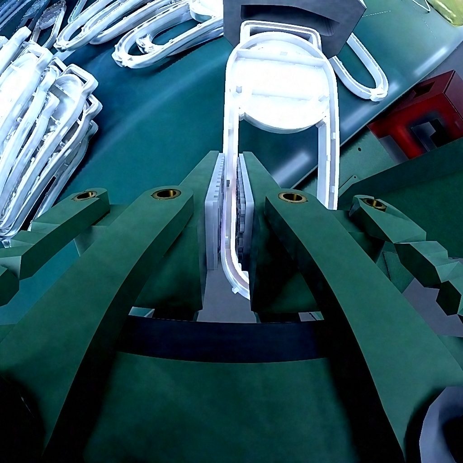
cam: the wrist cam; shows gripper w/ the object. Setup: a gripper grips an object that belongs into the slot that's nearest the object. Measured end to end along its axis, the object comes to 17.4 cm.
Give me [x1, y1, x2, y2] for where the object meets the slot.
[160, 0, 420, 260]
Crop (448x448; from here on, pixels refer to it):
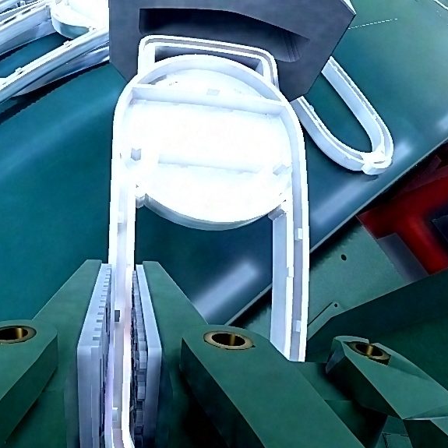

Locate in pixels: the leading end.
(206, 48)

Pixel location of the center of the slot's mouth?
(225, 30)

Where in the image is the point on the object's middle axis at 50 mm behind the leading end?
(210, 162)

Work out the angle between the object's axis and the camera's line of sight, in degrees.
50.6 degrees

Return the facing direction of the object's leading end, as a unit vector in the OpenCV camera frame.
[0.03, -0.98, -0.19]

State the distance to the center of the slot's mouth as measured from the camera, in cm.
17.3 cm

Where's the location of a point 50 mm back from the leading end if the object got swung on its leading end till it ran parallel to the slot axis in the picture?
(211, 146)

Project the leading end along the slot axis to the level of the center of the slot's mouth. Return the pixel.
(204, 31)

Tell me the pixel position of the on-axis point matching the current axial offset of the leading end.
(228, 47)

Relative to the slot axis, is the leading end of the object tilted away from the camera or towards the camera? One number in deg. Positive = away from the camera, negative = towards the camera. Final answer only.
-12.4

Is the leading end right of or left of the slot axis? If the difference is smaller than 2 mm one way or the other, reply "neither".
left

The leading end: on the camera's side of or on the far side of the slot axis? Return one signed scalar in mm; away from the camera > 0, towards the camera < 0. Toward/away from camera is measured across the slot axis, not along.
0.3

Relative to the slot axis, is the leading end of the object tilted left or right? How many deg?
right, 1.1 degrees

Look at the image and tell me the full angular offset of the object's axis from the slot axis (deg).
12.4 degrees
